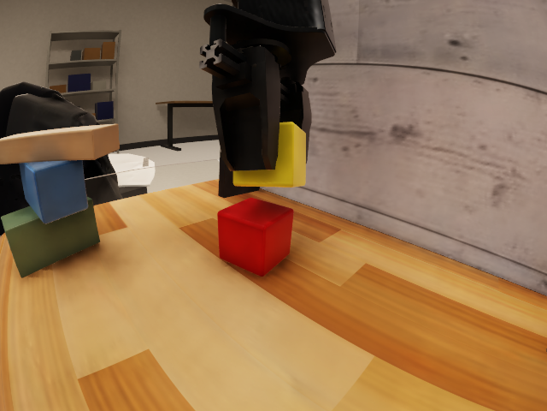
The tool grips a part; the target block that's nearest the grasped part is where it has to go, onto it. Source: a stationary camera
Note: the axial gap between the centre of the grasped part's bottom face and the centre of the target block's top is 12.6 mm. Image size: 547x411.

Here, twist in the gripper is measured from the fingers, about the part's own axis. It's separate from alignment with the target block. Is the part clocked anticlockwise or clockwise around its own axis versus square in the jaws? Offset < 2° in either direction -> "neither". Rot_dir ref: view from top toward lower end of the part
anticlockwise
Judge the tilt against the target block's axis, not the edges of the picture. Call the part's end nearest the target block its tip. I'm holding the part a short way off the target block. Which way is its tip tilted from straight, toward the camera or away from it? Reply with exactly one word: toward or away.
toward
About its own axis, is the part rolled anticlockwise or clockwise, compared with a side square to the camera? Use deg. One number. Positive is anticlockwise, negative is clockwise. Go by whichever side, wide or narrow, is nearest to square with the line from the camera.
-18
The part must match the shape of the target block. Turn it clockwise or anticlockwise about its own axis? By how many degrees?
13° clockwise
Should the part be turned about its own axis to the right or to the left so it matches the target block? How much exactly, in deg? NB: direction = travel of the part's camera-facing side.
13° left
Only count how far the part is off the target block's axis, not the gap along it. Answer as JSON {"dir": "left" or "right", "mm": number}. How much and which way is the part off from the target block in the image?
{"dir": "right", "mm": 7.0}
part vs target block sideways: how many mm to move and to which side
7.0 mm, left
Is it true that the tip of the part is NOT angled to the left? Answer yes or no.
yes
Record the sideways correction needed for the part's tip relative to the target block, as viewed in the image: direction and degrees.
Left, 3°
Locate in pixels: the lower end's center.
(271, 185)
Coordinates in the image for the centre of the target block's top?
(256, 209)
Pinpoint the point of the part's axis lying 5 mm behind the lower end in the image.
(271, 176)
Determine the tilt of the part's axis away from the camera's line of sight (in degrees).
88
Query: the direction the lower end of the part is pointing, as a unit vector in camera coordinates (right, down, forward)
[-0.01, 0.99, 0.11]
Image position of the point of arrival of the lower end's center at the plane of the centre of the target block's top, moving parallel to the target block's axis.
(270, 209)
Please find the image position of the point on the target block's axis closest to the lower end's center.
(257, 186)
